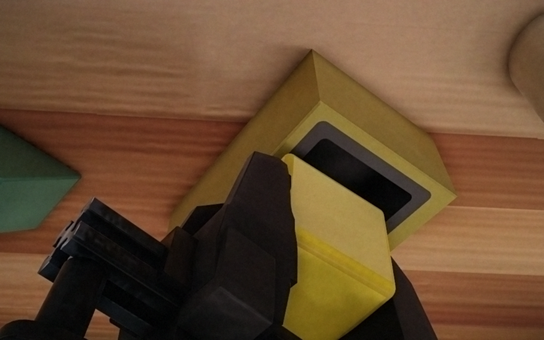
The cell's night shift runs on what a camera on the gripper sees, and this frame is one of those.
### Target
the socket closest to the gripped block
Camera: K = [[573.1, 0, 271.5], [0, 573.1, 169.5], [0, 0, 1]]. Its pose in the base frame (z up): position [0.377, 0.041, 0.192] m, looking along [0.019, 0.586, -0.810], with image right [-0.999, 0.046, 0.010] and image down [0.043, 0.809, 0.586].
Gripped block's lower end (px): (303, 215)
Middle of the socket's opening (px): (331, 204)
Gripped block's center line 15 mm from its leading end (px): (302, 255)
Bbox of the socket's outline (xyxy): [250, 136, 414, 262]
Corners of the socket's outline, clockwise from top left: (323, 136), (414, 196), (338, 262), (250, 212)
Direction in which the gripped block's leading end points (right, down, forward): [0.07, -0.55, 0.83]
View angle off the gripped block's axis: 38°
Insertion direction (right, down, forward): [-0.01, -0.59, 0.81]
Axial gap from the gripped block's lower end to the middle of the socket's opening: 4.2 mm
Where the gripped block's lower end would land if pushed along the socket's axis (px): (302, 205)
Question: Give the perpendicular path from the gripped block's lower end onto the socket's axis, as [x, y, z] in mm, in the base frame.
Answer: [-7.5, 0.2, 0.0]
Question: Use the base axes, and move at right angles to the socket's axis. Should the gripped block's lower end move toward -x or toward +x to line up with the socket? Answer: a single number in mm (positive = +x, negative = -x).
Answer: -7.5
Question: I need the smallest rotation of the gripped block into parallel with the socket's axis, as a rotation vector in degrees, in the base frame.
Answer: [-2, -5, 0]
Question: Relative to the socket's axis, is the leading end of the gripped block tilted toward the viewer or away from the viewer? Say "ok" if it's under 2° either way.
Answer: Away
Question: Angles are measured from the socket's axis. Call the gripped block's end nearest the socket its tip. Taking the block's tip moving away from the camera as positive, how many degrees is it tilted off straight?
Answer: 3°
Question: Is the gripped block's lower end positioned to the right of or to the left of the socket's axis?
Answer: Left
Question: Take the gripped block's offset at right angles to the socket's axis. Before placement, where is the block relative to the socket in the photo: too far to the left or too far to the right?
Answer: It's too far to the left.
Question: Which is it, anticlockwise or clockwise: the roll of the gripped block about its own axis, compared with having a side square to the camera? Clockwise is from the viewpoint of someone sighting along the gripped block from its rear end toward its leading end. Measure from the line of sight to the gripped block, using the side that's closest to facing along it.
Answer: Clockwise
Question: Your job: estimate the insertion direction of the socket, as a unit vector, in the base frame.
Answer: [0.00, 0.00, -1.00]
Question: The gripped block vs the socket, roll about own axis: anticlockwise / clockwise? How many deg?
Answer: 3° anticlockwise
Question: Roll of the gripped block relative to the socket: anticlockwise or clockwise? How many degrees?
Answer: 3° anticlockwise
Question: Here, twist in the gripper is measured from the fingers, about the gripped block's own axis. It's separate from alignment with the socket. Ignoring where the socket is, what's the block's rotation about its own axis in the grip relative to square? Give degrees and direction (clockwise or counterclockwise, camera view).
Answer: 8° counterclockwise
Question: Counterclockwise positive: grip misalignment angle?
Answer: +8°
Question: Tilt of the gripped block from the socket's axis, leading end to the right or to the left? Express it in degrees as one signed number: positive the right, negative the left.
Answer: 4
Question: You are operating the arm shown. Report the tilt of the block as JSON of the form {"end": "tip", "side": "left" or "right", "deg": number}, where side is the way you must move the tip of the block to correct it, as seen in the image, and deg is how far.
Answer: {"end": "tip", "side": "left", "deg": 4}
